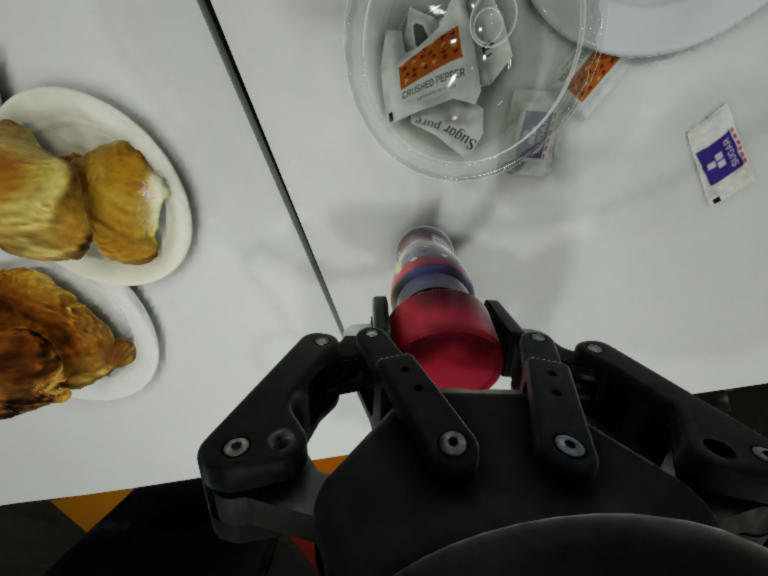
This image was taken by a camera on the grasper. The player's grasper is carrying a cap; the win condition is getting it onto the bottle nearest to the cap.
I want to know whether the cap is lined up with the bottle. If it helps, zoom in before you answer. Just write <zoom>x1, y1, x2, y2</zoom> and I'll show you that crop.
<zoom>370, 250, 520, 400</zoom>
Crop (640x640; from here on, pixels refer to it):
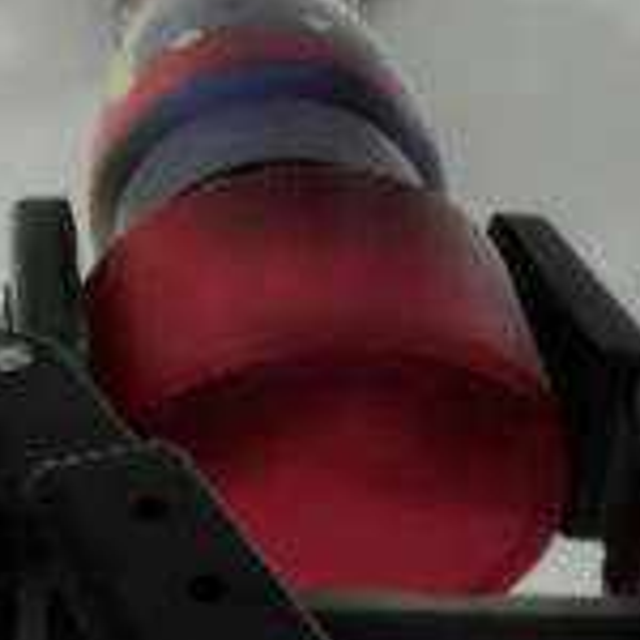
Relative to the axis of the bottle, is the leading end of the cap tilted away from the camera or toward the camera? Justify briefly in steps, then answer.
Leading end at (285, 337)
20 mm back along its center line: (308, 469)
If it were straight, that would be at (304, 443)
The difference has a component of 29.0 px away from the camera
At about 7.68 px/mm, that's 29.0 / 7.68 = 3.8 mm
Its tail end leans asin(3.8 / 20) = 11° that way, so its leading end points toward the camera
Answer: Toward
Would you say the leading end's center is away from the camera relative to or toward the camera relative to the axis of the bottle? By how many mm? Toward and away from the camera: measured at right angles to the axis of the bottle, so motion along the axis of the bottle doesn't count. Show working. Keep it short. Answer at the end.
Leading end at (285, 337), bottle at (282, 312)
Gap along the axis ≈ 6.1 mm
Pushed straight on, it lands at (281, 310)
Its miss has a component of 2.5 px toward the camera
Scale that way ≈ 7.0 px/mm
Offset = 2.5 / 7.0 = 0.4 mm
Answer: Toward, 0.4 mm
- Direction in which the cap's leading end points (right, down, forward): [0.01, -0.59, 0.80]
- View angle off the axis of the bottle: 32 degrees
